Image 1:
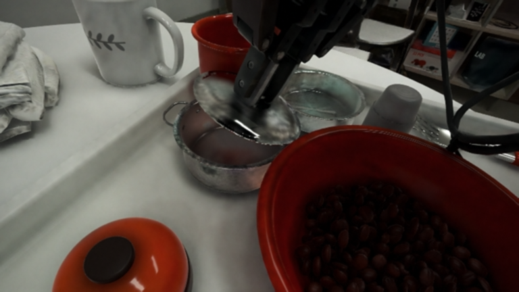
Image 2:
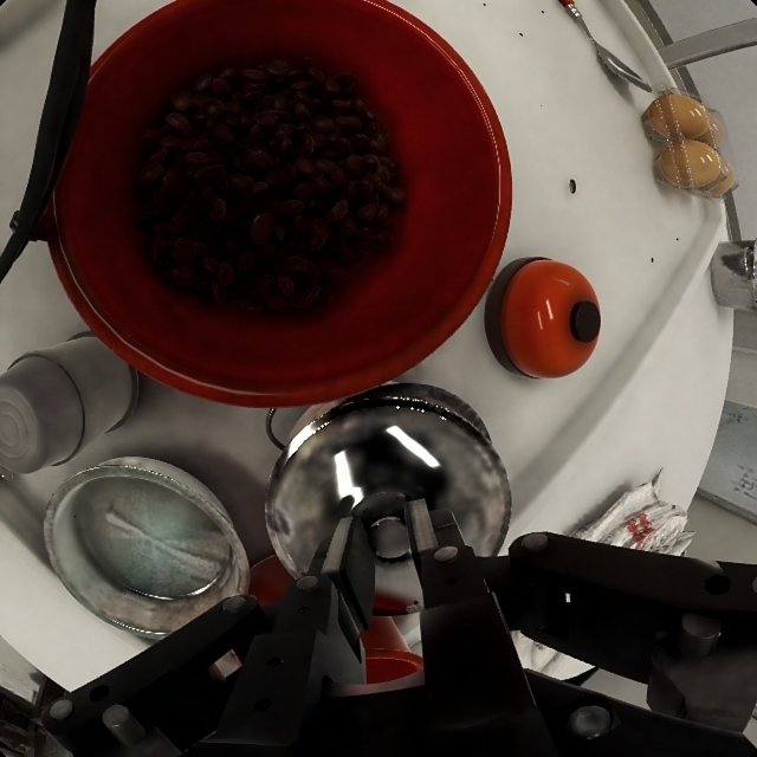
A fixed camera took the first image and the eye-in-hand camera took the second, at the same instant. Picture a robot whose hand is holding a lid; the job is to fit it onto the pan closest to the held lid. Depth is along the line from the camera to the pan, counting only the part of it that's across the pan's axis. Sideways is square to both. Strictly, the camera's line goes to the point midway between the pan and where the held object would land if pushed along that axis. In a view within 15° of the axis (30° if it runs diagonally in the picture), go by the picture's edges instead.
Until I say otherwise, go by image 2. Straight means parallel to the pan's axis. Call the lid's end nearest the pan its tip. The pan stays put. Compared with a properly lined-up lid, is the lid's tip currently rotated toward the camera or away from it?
The tip is rotated 16° away from the camera.
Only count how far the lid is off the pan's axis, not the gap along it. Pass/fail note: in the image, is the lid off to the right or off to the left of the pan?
Off to the left
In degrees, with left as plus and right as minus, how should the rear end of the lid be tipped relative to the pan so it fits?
-13°
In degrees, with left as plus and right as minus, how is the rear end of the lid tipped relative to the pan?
+13°
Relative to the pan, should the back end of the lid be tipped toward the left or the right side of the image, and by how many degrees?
Toward the right side, 13 degrees
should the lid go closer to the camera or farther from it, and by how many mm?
farther from the camera, 8.5 mm
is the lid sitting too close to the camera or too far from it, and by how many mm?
too close to the camera, 8.5 mm
